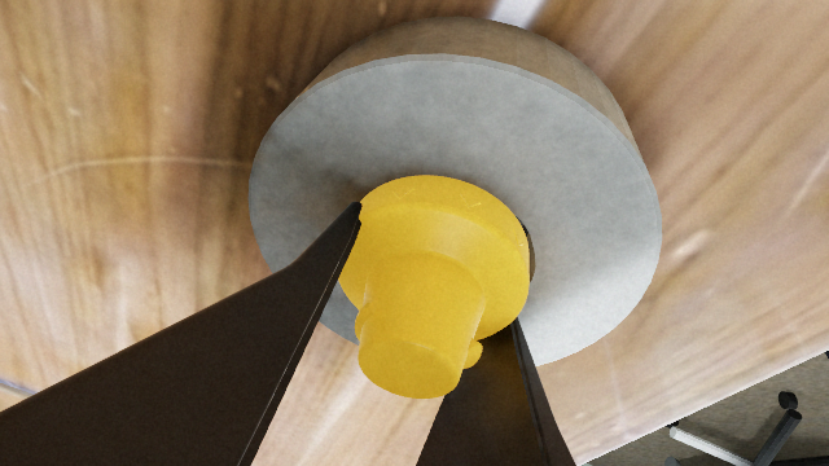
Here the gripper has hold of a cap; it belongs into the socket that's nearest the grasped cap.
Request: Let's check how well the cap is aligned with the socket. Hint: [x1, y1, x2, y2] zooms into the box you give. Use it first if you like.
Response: [190, 0, 620, 430]
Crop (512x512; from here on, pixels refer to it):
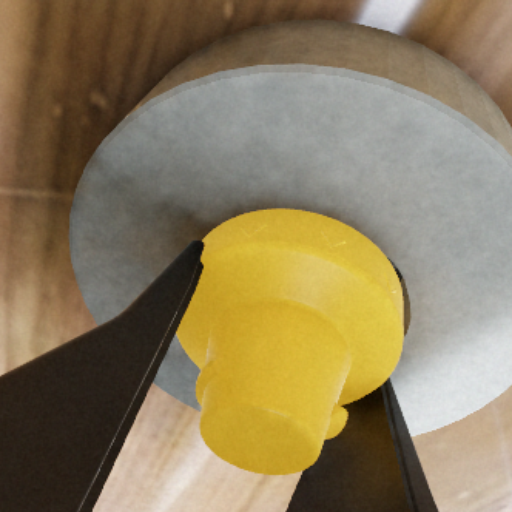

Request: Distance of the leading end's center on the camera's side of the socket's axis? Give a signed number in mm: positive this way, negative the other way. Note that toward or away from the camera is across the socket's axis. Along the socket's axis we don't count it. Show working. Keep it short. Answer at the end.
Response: Leading end at [291, 300], socket at [295, 309]
Gap along the axis ≈ 1.7 mm
Pushed straight in, it lands at [293, 294]
Its miss has a component of 14.6 px nearer to the camera
Scale that way ≈ 3.79 px/mm
Offset = 14.6 / 3.79 = 3.9 mm
Final answer: +3.9

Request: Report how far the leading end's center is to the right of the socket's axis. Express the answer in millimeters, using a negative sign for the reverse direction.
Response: -1.1

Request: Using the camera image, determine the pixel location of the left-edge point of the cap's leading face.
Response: [187, 277]

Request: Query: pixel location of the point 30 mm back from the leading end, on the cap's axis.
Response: [258, 439]

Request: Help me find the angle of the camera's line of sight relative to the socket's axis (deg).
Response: 44 deg

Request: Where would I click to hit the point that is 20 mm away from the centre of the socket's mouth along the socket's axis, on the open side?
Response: [278, 392]

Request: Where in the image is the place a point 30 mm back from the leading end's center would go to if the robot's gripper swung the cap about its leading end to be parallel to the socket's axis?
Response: [261, 440]
